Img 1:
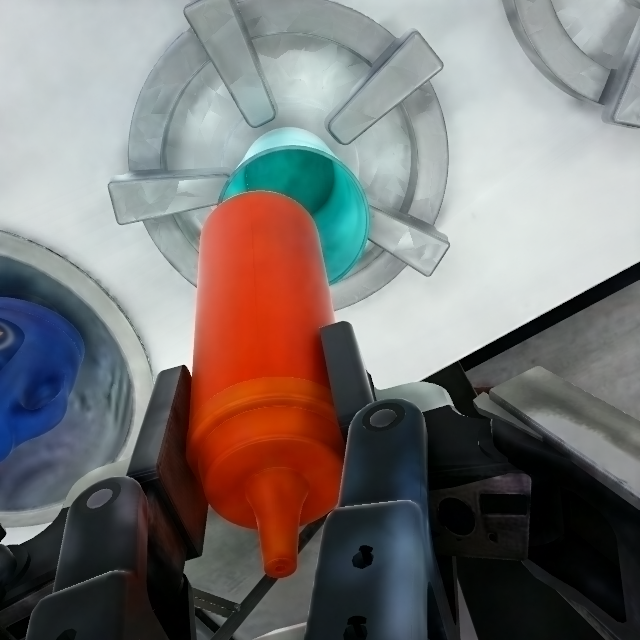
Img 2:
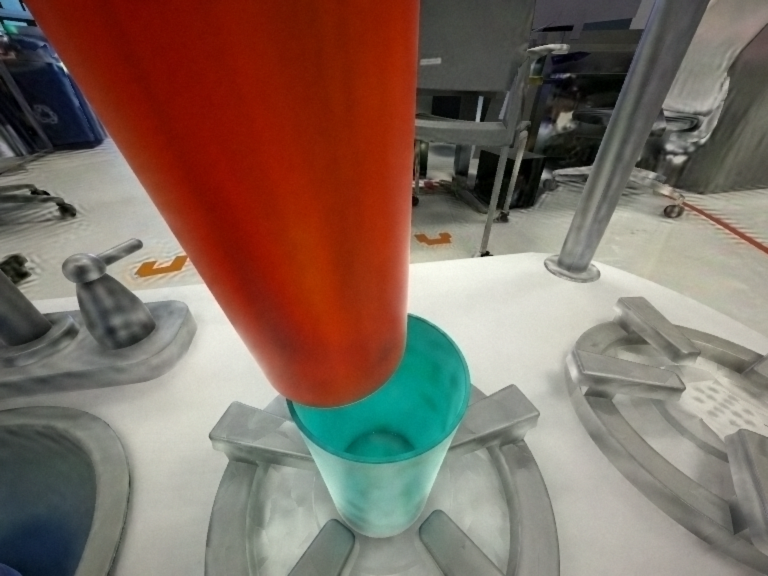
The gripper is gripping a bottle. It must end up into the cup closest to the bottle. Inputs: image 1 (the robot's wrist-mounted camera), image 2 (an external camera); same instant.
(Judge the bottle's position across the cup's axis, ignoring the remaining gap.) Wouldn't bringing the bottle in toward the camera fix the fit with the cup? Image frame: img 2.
Yes
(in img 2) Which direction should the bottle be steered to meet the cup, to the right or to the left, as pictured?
It should be steered to the right.
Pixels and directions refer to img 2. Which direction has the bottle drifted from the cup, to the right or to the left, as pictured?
It has drifted to the left.
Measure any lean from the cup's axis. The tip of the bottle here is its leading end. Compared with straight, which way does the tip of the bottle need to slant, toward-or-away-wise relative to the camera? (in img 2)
Toward the camera
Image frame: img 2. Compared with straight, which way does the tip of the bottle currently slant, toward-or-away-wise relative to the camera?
Away from the camera
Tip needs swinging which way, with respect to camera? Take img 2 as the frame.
Toward the camera.
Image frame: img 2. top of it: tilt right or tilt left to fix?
right
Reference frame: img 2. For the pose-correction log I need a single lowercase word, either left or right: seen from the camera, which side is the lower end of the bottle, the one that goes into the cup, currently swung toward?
right
